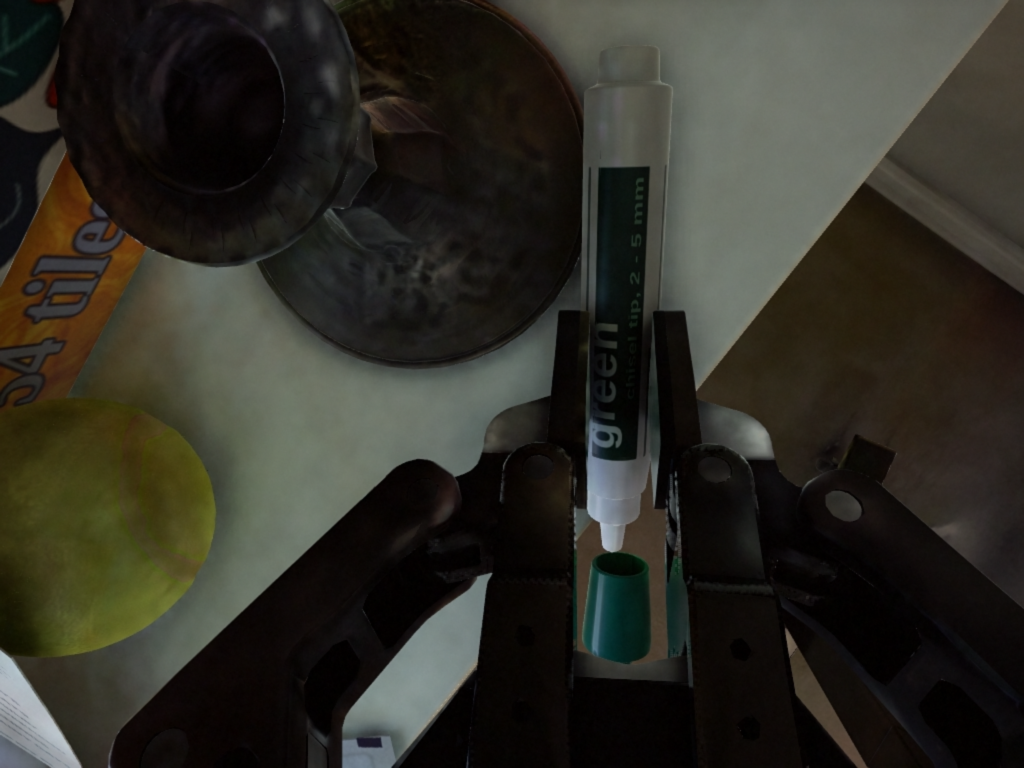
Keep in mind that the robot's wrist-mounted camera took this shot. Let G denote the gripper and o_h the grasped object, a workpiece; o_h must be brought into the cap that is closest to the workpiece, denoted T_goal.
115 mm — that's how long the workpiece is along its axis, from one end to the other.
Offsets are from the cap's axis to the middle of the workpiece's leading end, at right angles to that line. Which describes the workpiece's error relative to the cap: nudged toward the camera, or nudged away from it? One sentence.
It's nudged toward the camera.
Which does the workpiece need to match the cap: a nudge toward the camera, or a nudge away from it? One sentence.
It needs a nudge away from the camera.
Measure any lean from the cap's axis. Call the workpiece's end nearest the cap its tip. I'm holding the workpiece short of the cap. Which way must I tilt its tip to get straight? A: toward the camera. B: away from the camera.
A
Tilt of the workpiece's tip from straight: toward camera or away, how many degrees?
Away, 11°
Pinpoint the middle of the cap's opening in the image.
[620, 563]
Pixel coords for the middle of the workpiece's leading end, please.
[612, 552]
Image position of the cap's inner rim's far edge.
[620, 552]
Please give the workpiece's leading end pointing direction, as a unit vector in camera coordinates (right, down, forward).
[0.03, 0.93, 0.36]
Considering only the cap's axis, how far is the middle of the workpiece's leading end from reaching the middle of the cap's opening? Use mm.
5.5 mm
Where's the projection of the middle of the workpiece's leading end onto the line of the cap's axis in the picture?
[621, 544]
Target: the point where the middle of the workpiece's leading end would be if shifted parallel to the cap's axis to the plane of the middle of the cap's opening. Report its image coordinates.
[611, 572]
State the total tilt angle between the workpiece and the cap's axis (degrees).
11°
